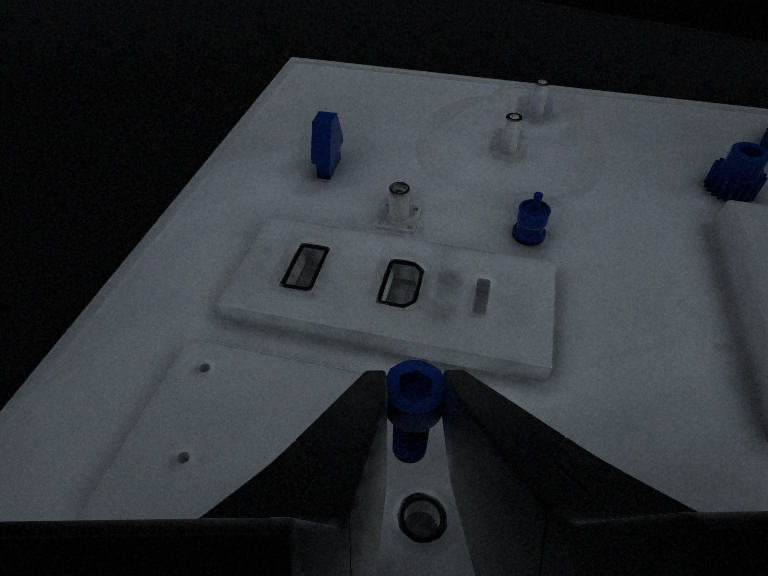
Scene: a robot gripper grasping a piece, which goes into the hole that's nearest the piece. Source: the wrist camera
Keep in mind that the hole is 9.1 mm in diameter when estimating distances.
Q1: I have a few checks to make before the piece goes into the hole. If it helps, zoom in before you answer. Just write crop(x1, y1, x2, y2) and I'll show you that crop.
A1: crop(280, 316, 540, 576)
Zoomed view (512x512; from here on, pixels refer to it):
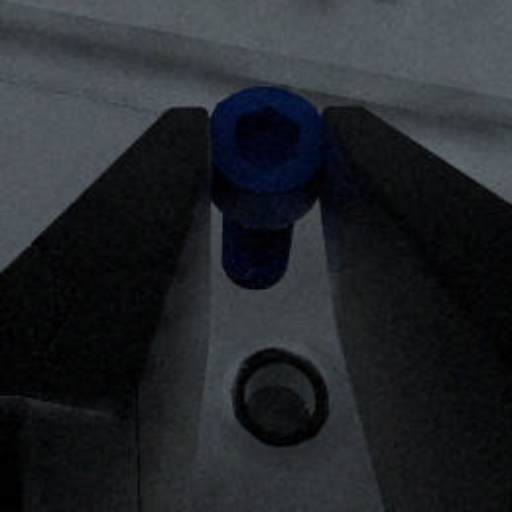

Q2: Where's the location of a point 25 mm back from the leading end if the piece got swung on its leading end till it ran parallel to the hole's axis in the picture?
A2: (263, 145)

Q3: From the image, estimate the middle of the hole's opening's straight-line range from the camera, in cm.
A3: 15.1 cm

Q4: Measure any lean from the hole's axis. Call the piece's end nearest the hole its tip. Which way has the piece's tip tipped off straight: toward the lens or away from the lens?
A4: Away from the lens, by 2°.

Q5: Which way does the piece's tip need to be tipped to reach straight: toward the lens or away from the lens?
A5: Toward the lens, by 2°.

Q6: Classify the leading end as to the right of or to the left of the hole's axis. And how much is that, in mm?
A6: Left, 4.8 mm

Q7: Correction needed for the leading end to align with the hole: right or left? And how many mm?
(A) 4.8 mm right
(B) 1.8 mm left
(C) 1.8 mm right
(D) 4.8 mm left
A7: A

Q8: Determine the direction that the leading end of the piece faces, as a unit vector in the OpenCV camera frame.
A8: [-0.01, 0.66, 0.75]

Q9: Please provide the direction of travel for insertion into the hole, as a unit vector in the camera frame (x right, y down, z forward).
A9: [0.00, 0.68, 0.73]

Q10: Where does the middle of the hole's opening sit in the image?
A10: (280, 396)

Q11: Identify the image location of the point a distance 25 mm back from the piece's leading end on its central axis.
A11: (265, 151)

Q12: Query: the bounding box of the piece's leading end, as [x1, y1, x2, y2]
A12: [221, 228, 288, 291]

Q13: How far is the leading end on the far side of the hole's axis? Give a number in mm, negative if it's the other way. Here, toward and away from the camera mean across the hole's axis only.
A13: 6.6

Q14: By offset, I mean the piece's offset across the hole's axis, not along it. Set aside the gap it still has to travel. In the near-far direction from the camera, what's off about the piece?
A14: It's too far from the camera.

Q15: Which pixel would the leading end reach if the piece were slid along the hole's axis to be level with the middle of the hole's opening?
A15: (248, 341)

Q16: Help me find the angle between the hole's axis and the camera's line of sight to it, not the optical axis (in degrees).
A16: 20°
